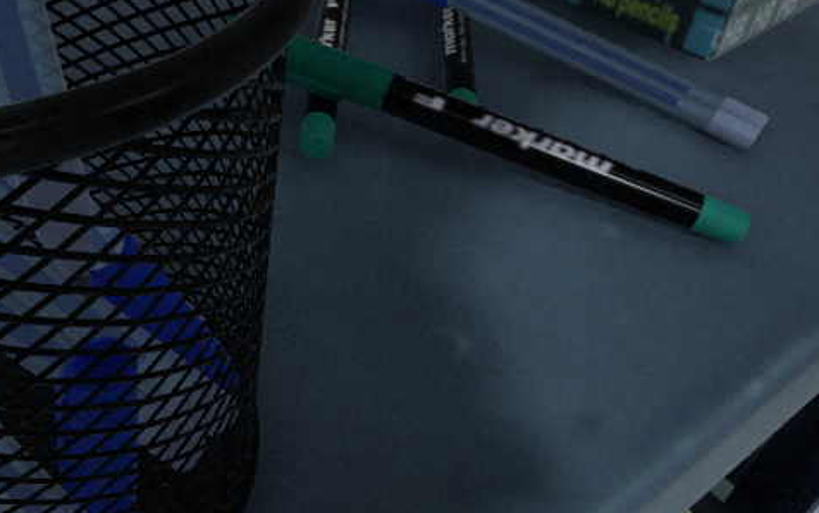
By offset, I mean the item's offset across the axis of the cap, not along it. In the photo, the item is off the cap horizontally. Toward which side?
The left side
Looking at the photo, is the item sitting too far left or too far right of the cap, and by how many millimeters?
Too far left, 1.3 mm
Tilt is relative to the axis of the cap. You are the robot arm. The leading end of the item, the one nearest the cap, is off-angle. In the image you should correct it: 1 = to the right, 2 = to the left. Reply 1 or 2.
2
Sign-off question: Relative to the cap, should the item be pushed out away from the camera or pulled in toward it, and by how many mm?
Out away from the camera, 5.0 mm
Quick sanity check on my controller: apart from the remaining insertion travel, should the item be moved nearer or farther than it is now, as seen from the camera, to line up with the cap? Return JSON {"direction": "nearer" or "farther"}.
{"direction": "farther"}
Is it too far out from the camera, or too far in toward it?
Too far in toward the camera, 5.0 mm.
